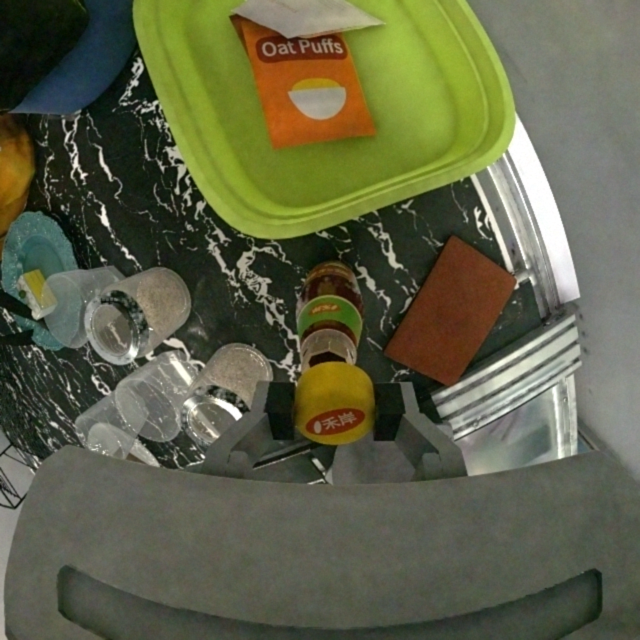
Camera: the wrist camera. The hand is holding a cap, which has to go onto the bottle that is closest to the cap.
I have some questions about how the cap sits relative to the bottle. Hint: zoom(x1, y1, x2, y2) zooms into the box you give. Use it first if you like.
zoom(260, 300, 410, 450)
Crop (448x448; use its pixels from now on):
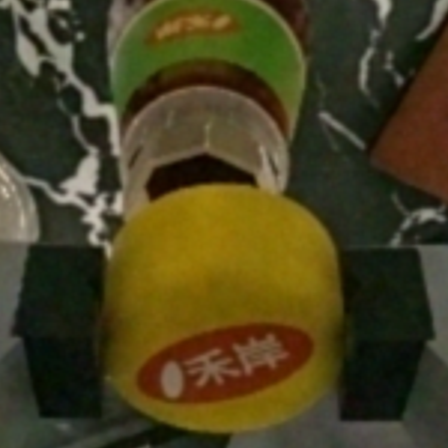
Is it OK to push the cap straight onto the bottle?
Not yet. Swing the cap's rear end 11 deg towards the camera, pivoting on its leading end. Shift the cap 3.5 mm left and 5.2 mm away from the camera. Then slide it straight on.
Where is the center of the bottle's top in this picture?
[200, 214]
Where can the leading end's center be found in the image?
[222, 272]
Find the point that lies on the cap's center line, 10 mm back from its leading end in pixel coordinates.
[222, 325]
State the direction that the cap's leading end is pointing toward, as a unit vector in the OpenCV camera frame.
[0.03, -0.50, 0.86]
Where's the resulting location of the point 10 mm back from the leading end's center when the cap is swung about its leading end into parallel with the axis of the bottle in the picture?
[222, 314]
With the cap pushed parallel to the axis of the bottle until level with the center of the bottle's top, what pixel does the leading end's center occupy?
[222, 187]
